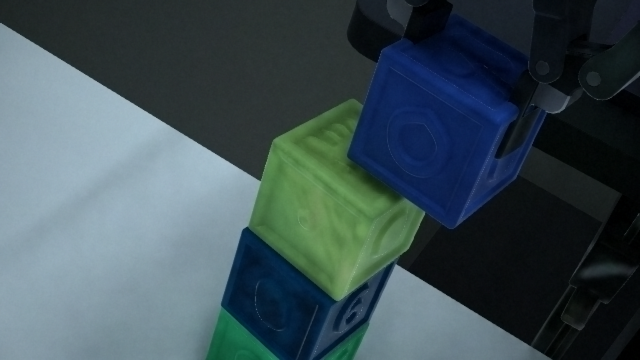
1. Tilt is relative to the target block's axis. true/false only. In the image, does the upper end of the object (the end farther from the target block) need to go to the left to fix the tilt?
false
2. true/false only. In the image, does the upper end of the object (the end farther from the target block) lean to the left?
true
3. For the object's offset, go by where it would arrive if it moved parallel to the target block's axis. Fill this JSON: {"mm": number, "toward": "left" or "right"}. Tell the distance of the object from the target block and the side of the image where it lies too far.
{"mm": 29.4, "toward": "right"}
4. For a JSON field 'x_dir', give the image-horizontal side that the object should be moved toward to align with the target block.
left
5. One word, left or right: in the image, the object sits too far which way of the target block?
right
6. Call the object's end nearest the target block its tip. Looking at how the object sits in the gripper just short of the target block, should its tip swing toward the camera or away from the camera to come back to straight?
Its tip should swing 2° away from the camera.
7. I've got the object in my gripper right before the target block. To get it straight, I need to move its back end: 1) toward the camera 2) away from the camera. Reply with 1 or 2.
1
